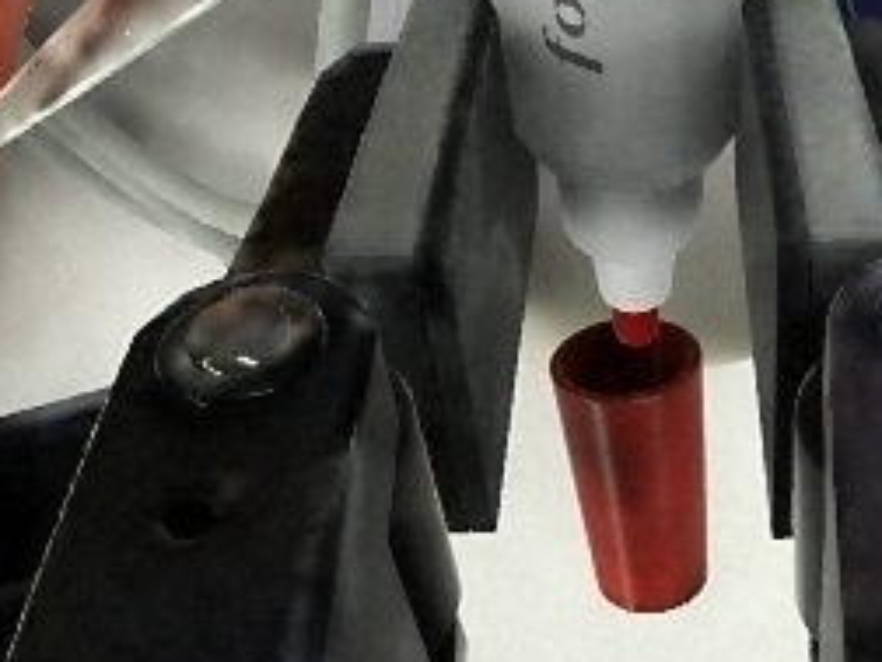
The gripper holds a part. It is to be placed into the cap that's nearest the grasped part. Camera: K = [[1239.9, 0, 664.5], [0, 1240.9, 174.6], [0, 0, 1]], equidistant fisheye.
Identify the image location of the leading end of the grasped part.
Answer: x=636, y=337

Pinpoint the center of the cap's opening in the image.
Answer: x=625, y=356

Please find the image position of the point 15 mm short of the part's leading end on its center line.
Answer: x=631, y=209

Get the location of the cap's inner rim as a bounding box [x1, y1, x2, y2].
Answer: [560, 322, 690, 393]

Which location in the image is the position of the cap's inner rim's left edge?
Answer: x=560, y=363

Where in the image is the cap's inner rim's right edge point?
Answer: x=690, y=348

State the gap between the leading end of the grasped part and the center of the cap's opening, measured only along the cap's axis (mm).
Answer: 7 mm

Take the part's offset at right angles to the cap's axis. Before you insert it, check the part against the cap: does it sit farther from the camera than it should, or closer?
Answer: Closer

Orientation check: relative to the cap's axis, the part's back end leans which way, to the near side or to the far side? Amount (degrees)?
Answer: Near side, 15 degrees

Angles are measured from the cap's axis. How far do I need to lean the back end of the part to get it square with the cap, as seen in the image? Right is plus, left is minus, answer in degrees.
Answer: -3°
